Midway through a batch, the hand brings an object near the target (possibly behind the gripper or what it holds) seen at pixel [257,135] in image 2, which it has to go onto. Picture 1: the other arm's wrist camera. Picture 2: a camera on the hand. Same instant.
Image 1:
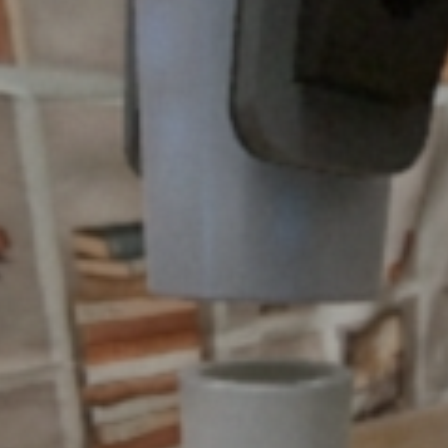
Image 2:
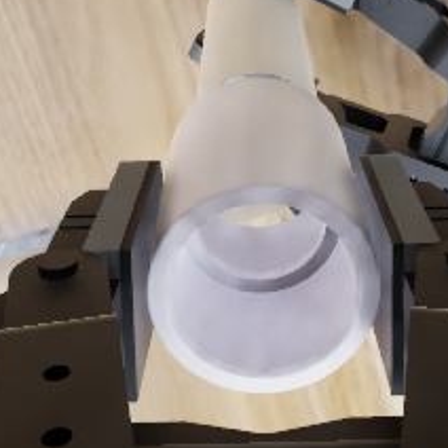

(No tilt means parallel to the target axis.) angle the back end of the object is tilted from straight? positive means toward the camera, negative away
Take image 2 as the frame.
+2°

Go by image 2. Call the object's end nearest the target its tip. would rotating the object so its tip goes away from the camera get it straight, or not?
no

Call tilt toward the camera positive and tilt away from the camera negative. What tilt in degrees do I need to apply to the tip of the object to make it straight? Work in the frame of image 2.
+2°
